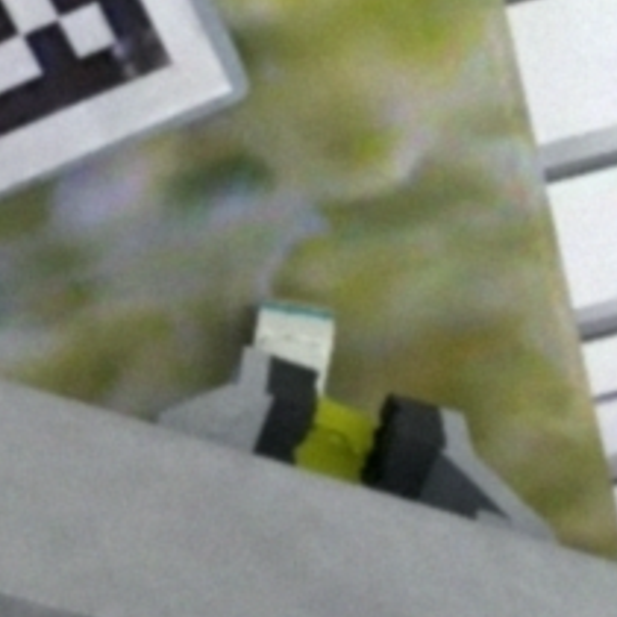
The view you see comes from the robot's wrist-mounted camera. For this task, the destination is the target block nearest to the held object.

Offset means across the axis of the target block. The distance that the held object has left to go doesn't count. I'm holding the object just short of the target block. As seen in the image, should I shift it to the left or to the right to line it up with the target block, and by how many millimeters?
To the left, 7.9 mm
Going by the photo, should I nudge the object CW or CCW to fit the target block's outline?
Nudge it 17° CCW.
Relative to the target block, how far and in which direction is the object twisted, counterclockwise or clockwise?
It's twisted 17° clockwise.
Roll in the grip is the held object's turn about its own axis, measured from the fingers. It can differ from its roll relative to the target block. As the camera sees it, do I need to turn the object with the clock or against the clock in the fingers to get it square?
against
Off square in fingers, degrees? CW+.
+8°
